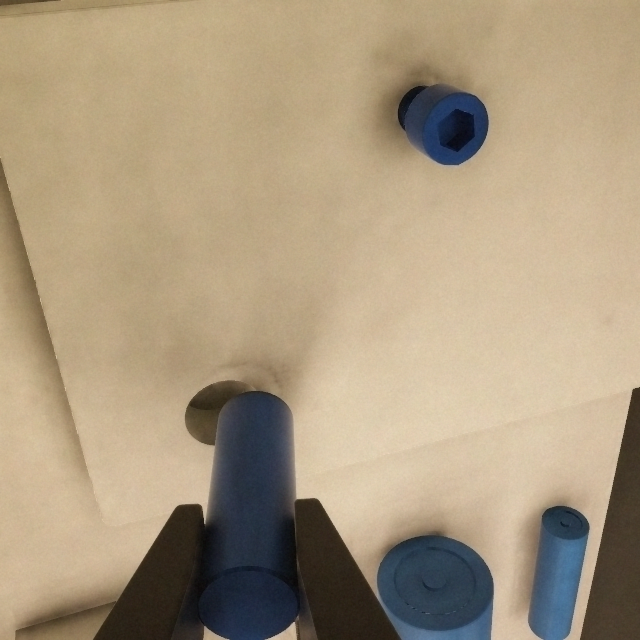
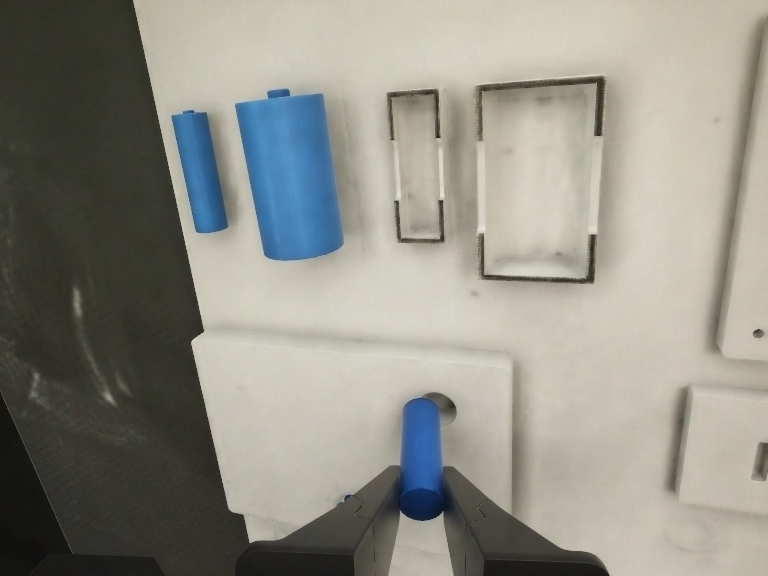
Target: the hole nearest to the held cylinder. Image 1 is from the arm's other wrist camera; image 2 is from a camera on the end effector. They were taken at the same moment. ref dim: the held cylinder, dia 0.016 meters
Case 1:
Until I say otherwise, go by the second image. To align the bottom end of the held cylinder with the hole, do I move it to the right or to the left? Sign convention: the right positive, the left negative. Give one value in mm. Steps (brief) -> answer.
Leading end at (420, 412), hole at (436, 409)
Gap along the axis ≈ 4.3 mm
Pushed straight in, it lands at (423, 407)
Its miss has a component of 13.4 px to the left
Scale that way ≈ 2.38 px/mm
Offset = 13.4 / 2.38 = 5.6 mm
=> 5.6

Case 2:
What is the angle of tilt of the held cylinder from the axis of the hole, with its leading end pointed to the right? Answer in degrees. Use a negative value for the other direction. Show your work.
Leading end at (420, 412)
30 mm back along its center line: (421, 463)
If it were straight, that would be at (400, 458)
The difference has a component of 21.7 px to the right
At about 2.74 px/mm, that's 21.7 / 2.74 = 7.9 mm
Its back end leans asin(7.9 / 30) = 15° that way, so its leading end points to the left
=> -15
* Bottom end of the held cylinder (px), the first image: (256, 421)
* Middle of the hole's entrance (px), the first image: (224, 413)
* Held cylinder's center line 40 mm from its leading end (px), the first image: (250, 561)
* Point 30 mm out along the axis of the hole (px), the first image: (258, 509)
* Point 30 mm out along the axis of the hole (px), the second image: (418, 454)
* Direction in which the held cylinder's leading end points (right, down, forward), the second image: [0.06, -0.42, 0.90]
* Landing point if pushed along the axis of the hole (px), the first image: (251, 409)
